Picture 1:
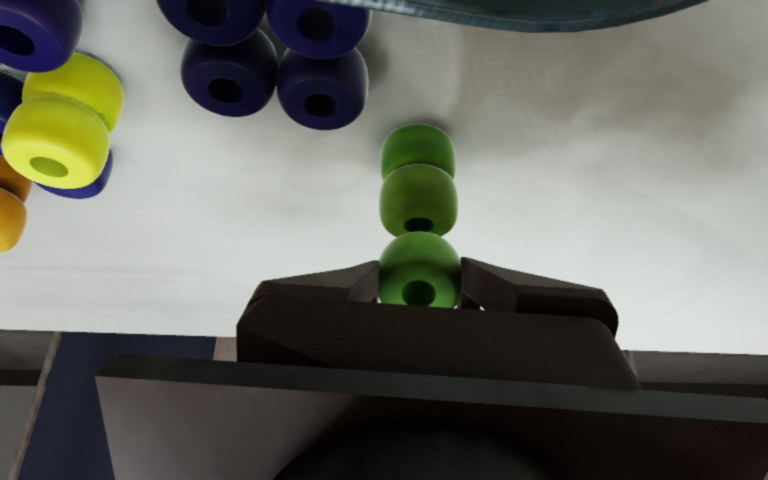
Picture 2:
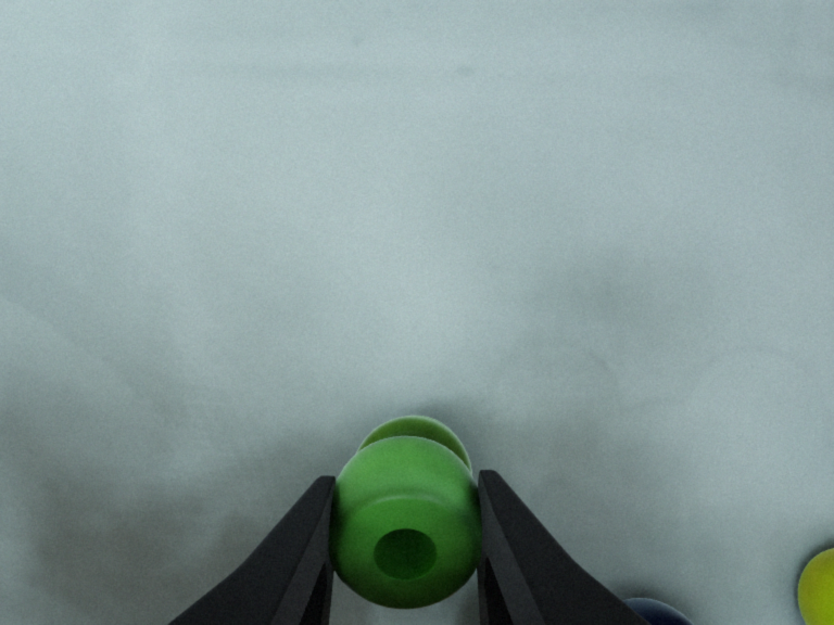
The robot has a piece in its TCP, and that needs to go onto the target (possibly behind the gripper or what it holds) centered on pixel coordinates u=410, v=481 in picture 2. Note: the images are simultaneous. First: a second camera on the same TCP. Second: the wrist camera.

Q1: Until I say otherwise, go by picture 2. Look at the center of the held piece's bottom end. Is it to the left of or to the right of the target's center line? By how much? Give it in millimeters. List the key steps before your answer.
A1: Leading end at (405, 489), target at (410, 481)
Gap along the axis ≈ 14.4 mm
Pushed straight on, it lands at (409, 481)
Its miss has a component of 0.9 px to the left
Scale that way ≈ 4.49 px/mm
Offset = 0.9 / 4.49 = 0.2 mm
Answer: 0.2 mm left
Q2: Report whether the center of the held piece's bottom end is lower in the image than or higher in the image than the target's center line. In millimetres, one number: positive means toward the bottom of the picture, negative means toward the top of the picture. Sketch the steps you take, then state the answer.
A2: Leading end at (405, 489), target at (410, 481)
Gap along the axis ≈ 14.4 mm
Pushed straight on, it lands at (409, 481)
Its miss has a component of 1.0 px toward the bottom of the picture
Scale that way ≈ 4.65 px/mm
Offset = 1.0 / 4.65 = 0.2 mm
Answer: 0.2
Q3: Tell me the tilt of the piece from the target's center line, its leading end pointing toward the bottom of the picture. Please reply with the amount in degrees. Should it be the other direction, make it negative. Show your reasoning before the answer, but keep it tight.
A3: Leading end at (405, 489)
10 mm back along its center line: (405, 522)
If it were straight, that would be at (402, 495)
The difference has a component of 28.1 px toward the bottom of the picture
At about 5.74 px/mm, that's 28.1 / 5.74 = 4.9 mm
Its rear end leans asin(4.9 / 10) = 29° that way, so its leading end points toward the top of the picture
Answer: -29
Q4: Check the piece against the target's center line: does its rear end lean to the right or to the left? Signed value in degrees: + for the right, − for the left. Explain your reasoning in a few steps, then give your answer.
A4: Leading end at (405, 489)
10 mm back along its center line: (405, 522)
If it were straight, that would be at (402, 495)
The difference has a component of 2.7 px to the right
At about 5.49 px/mm, that's 2.7 / 5.49 = 0.5 mm
Its rear end leans asin(0.5 / 10) = 3° that way, so its leading end points to the left
Answer: 3
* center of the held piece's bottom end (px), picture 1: (419, 261)
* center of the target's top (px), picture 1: (418, 225)
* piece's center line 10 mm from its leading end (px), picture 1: (419, 278)
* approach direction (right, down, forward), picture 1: [0.02, -0.87, 0.49]
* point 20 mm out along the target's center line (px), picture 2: (404, 491)
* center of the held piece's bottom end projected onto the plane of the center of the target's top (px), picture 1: (419, 225)
